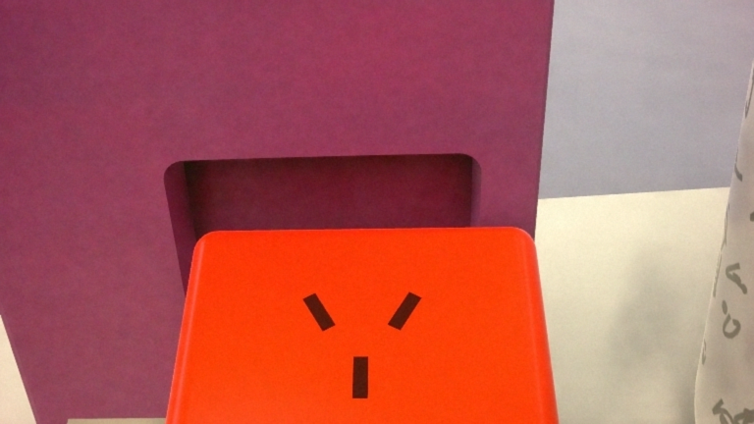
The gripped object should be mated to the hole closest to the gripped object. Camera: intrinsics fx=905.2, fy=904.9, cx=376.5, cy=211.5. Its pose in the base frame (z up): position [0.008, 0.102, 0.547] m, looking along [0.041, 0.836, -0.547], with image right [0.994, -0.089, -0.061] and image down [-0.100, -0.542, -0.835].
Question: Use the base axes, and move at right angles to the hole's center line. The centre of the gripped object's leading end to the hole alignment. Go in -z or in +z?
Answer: +z
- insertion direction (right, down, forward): [0.00, -0.55, 0.84]
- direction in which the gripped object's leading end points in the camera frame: [0.01, -0.78, 0.63]

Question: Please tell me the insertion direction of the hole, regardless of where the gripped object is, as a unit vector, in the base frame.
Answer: [0.08, 1.00, 0.00]

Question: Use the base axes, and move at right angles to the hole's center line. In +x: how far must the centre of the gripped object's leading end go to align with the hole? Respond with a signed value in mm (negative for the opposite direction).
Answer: -8.2

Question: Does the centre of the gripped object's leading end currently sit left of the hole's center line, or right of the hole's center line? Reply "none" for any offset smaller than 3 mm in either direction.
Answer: right
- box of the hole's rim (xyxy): [159, 152, 483, 392]

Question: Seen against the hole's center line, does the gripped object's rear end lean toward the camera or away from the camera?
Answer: away

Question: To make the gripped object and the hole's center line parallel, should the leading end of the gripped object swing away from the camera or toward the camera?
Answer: away
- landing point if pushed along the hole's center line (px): [369, 284]

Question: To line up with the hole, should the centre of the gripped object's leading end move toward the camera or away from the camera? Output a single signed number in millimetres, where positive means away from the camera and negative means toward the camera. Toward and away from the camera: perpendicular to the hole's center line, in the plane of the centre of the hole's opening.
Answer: 0.0

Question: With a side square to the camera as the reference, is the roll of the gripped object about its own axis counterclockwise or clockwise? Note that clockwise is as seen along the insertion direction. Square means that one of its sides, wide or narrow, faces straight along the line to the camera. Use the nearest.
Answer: counterclockwise
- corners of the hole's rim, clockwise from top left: [159, 160], [483, 152], [473, 386], [202, 392]

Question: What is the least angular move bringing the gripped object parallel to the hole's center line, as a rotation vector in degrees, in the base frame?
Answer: [-18, 1, 2]
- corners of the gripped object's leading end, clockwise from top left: [200, 224], [528, 220], [502, 378], [246, 380]
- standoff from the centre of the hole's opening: 8.6 mm
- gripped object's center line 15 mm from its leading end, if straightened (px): [369, 361]
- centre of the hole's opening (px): [330, 283]
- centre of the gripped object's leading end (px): [369, 310]
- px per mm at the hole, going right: 4.8

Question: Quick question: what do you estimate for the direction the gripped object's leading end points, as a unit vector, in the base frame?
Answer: [0.11, 0.95, 0.30]
